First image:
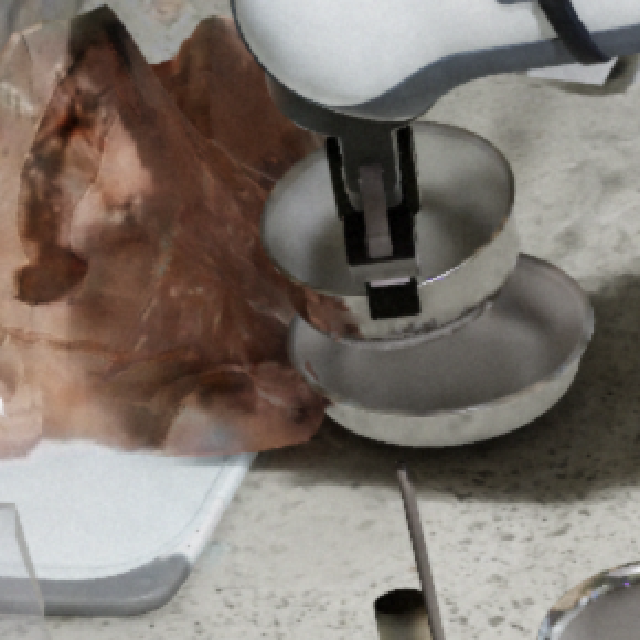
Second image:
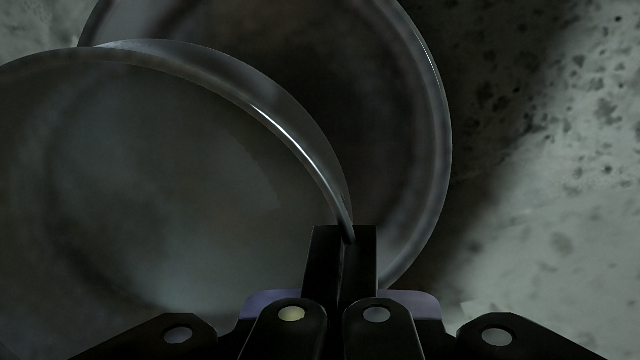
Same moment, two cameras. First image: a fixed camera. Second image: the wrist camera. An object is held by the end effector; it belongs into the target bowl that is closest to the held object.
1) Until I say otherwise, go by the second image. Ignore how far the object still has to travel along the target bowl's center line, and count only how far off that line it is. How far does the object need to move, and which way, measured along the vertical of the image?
12.4 mm toward the top

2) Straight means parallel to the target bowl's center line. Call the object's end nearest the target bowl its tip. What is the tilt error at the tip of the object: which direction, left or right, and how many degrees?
Left, 9°

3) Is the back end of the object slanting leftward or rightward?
It slants rightward.

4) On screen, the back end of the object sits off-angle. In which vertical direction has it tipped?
Down

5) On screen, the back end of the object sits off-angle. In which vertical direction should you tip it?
Up

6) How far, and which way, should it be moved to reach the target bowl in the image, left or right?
10.8 mm right
